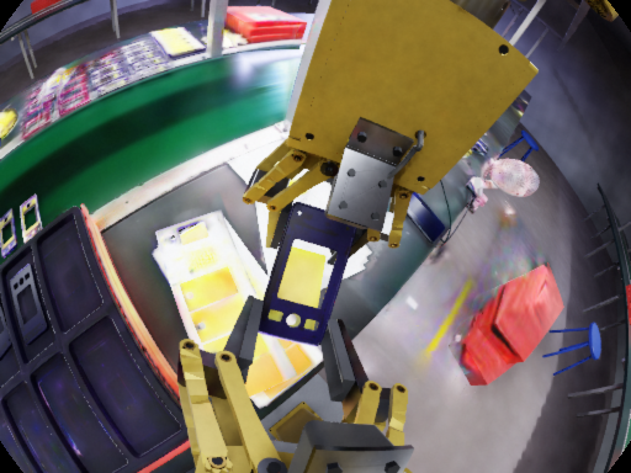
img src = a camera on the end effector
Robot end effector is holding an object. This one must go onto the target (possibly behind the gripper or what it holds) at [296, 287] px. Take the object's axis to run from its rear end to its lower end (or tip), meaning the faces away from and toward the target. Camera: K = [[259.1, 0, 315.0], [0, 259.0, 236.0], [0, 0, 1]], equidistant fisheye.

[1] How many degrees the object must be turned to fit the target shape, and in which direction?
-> 2° counterclockwise

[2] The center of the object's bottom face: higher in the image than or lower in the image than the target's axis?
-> lower

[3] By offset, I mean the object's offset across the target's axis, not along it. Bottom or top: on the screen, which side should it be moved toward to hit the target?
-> top

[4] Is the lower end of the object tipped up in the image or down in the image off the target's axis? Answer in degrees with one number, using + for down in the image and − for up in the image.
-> -26

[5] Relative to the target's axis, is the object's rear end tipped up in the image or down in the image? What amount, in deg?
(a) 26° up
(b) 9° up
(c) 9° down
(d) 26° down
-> d
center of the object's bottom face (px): (306,276)
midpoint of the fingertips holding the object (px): (292,318)
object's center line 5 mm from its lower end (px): (306,276)
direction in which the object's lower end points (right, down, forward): [-0.17, 0.02, 0.99]

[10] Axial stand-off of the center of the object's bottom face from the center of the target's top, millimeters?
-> Hard to tell at this size: about 23 to 48 mm. A closer look would settle it.
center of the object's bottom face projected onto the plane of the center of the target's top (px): (295,290)
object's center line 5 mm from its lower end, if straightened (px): (307,273)
